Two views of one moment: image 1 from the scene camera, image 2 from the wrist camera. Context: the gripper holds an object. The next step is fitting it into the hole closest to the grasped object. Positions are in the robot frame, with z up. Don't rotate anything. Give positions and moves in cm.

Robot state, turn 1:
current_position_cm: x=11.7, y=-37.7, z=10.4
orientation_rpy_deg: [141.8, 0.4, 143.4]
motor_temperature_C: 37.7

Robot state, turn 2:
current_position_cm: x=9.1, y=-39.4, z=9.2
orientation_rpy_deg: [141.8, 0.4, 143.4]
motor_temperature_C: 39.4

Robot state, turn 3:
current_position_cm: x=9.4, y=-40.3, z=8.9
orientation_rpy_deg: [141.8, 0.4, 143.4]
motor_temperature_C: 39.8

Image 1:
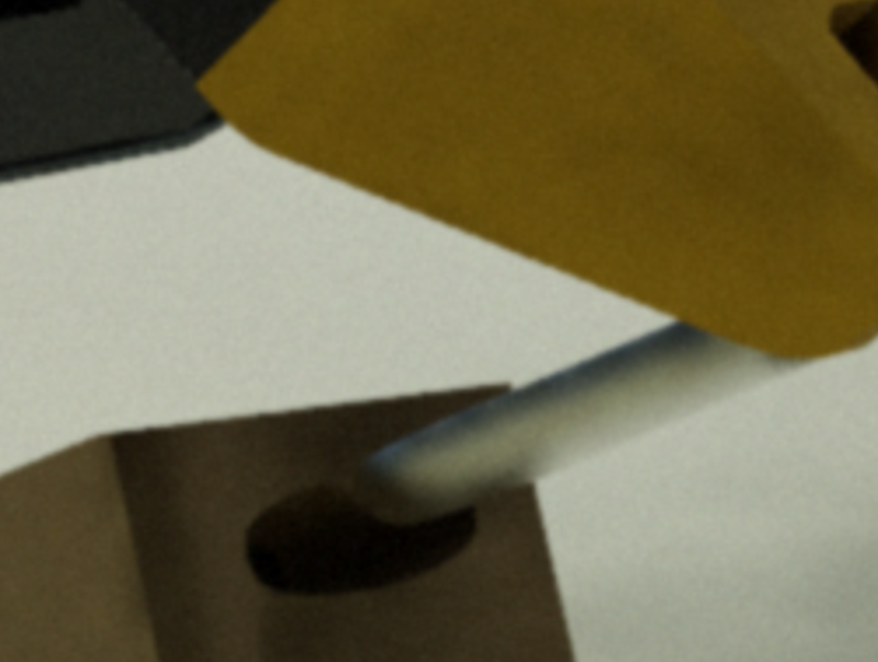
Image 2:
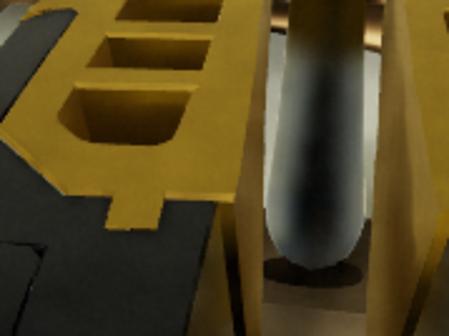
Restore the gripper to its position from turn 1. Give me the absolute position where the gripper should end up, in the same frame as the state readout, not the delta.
x=11.7, y=-37.7, z=10.4
